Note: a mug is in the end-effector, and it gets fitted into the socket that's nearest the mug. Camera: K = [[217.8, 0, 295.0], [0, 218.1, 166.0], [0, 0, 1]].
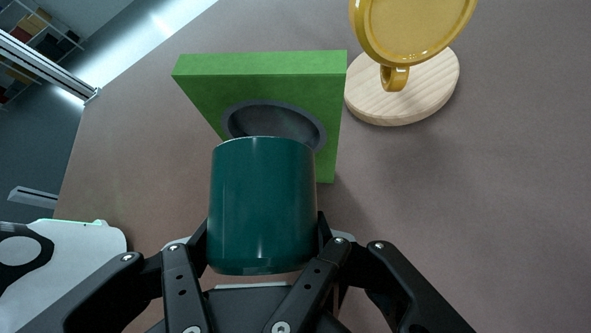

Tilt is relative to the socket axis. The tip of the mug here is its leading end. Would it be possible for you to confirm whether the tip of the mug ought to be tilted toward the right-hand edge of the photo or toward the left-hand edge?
It ought to be tilted toward the right-hand edge.
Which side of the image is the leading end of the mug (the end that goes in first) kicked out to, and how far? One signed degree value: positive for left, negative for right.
10°
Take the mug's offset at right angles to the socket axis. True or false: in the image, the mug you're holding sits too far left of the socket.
True
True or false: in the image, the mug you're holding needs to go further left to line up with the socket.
False
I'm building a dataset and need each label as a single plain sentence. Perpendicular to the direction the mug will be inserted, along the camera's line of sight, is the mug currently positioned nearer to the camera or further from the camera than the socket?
It is positioned nearer to the camera.
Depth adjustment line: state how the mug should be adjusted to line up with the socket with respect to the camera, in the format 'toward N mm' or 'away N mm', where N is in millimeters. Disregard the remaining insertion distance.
away 12 mm
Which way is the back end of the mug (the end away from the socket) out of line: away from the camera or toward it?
Away from the camera
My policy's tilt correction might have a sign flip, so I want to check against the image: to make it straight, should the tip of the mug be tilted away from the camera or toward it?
The tip should be tilted away from the camera.
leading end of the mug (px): [264, 156]
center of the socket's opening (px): [274, 135]
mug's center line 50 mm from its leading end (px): [264, 227]
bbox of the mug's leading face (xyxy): [211, 135, 313, 170]
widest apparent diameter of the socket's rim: 94 px
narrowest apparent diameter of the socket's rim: 50 px
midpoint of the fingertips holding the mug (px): [267, 221]
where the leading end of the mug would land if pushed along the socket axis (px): [270, 126]
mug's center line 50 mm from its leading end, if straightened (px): [251, 226]
